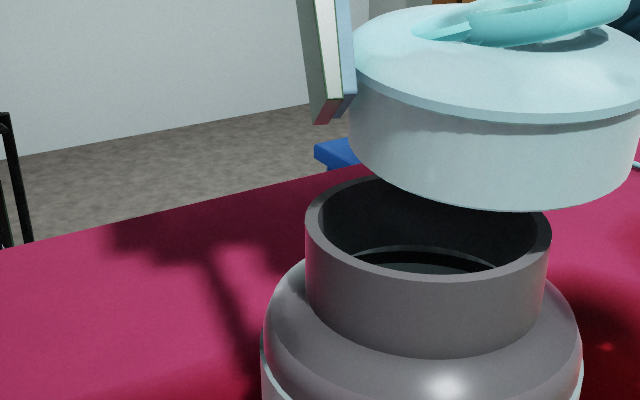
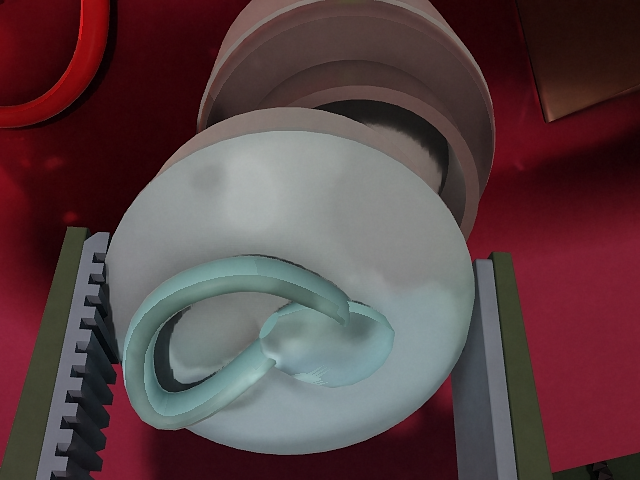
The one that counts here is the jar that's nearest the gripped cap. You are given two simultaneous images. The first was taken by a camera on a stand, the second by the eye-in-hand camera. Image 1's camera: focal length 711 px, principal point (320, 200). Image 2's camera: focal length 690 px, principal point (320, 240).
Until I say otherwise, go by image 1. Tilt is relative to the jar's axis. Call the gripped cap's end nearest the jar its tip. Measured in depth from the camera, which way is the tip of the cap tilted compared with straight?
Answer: Away from the camera
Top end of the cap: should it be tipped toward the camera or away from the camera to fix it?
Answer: away
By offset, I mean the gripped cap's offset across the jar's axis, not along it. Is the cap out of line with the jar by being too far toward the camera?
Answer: No
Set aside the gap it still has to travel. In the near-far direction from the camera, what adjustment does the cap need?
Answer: Move it nearer the camera.
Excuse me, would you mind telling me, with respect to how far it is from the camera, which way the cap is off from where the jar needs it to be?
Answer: Too far from the camera
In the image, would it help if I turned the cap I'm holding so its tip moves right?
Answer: Yes
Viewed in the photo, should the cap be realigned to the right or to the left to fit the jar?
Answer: Left
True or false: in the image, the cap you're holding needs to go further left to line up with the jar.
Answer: True
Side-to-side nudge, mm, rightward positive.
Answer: -12 mm
